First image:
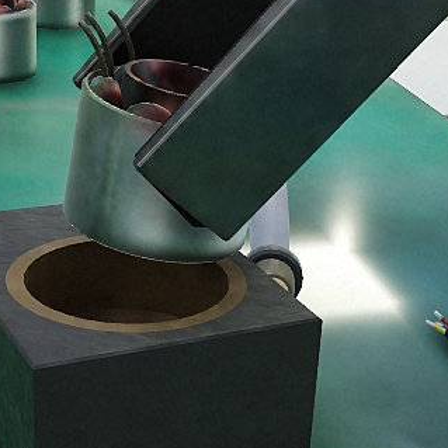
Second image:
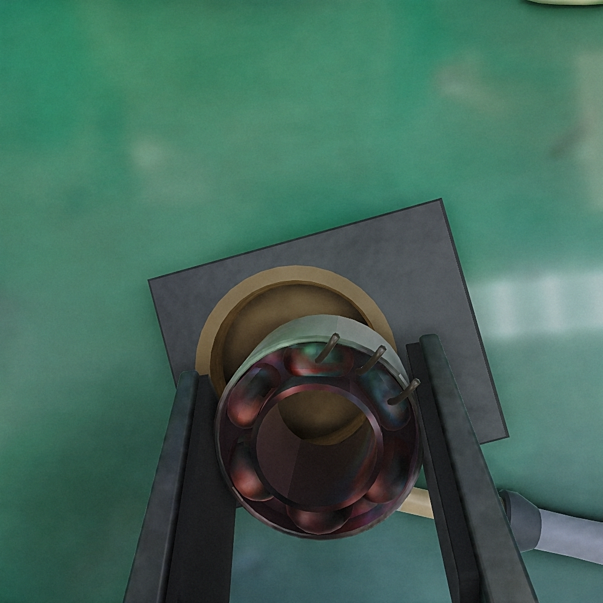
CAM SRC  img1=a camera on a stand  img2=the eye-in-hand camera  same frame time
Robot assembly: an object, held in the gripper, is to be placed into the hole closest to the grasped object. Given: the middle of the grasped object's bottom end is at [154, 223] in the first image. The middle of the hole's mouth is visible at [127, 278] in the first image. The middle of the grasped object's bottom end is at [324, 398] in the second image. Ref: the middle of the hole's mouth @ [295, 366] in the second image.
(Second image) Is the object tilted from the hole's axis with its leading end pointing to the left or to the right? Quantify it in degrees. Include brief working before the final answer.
Leading end at [324, 398]
30 mm back along its center line: [318, 437]
If it were straight, that would be at [322, 417]
The difference has a component of 4.7 px to the left
At about 4.65 px/mm, that's 4.7 / 4.65 = 1.0 mm
Its rear end leans asin(1.0 / 30) = 2° that way, so its leading end points to the right
Answer: right, 2°
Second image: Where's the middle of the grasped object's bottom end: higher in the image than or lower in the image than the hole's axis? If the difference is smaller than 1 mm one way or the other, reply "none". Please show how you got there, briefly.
Leading end at [324, 398], hole at [295, 366]
Gap along the axis ≈ 11.0 mm
Pushed straight in, it lands at [324, 393]
Its miss has a component of 26.1 px toward the bottom of the picture
Scale that way ≈ 3.53 px/mm
Offset = 26.1 / 3.53 = 7.4 mm
Answer: lower
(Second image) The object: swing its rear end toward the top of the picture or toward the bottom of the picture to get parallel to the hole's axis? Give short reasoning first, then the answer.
Leading end at [324, 398]
30 mm back along its center line: [318, 437]
If it were straight, that would be at [322, 417]
The difference has a component of 20.2 px toward the bottom of the picture
At about 4.67 px/mm, that's 20.2 / 4.67 = 4.3 mm
Its rear end leans asin(4.3 / 30) = 8° that way, so its leading end points toward the top of the picture
Answer: up
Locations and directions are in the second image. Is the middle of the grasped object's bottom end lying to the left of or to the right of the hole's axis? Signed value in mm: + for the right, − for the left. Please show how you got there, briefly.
Leading end at [324, 398], hole at [295, 366]
Gap along the axis ≈ 11.0 mm
Pushed straight in, it lands at [324, 393]
Its miss has a component of 28.6 px to the right
Scale that way ≈ 3.51 px/mm
Offset = 28.6 / 3.51 = 8.1 mm
Answer: 8.1
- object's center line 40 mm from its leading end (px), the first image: [185, 66]
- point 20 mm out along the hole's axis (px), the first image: [129, 201]
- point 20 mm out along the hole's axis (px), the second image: [291, 373]
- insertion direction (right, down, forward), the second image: [0.05, 0.03, 1.00]
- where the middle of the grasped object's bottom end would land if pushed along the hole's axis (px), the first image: [153, 264]
